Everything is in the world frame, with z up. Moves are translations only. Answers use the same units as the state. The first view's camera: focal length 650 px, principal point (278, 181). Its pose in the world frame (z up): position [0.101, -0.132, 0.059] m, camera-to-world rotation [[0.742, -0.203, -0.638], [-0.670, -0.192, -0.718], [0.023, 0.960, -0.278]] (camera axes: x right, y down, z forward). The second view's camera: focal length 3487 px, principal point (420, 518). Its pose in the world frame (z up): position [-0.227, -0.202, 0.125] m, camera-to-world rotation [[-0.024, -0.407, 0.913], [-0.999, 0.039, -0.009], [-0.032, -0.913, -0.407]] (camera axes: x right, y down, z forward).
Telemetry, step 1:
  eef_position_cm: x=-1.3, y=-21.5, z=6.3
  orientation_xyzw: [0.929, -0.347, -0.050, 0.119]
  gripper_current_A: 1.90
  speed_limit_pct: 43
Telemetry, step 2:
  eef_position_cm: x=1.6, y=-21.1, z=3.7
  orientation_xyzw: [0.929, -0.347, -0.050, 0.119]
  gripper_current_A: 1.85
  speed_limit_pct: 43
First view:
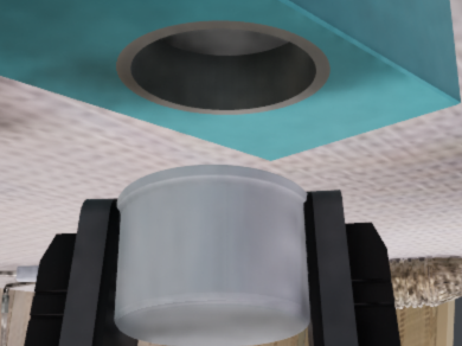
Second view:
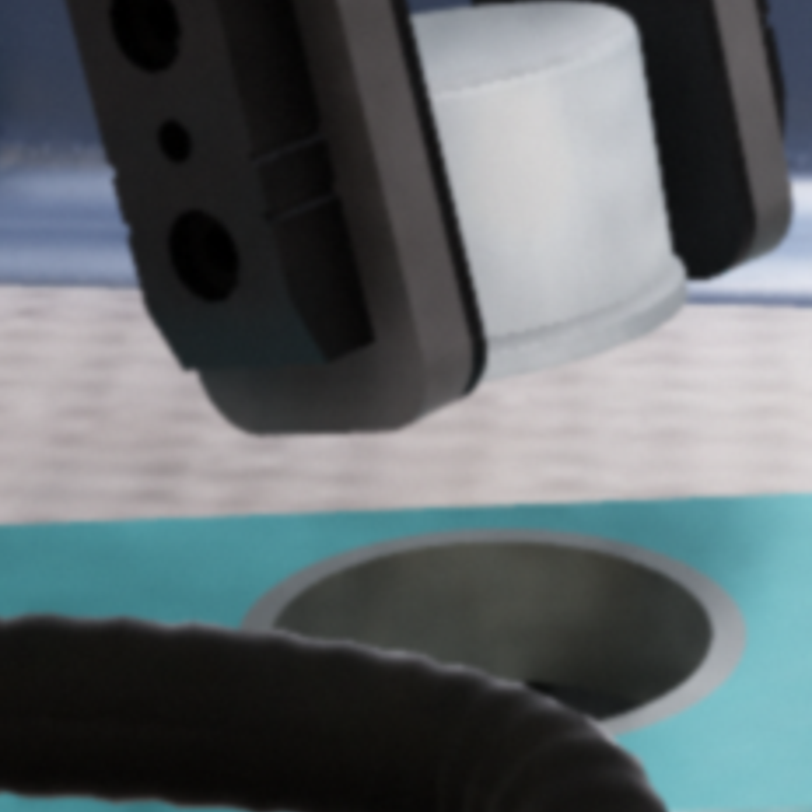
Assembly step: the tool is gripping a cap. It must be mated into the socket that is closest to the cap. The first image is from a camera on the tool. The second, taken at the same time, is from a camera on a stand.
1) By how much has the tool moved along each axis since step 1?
x=2.9, y=0.4, z=-2.6
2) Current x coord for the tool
1.6 cm
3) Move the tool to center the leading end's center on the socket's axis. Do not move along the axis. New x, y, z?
x=1.7, y=-21.2, z=3.7
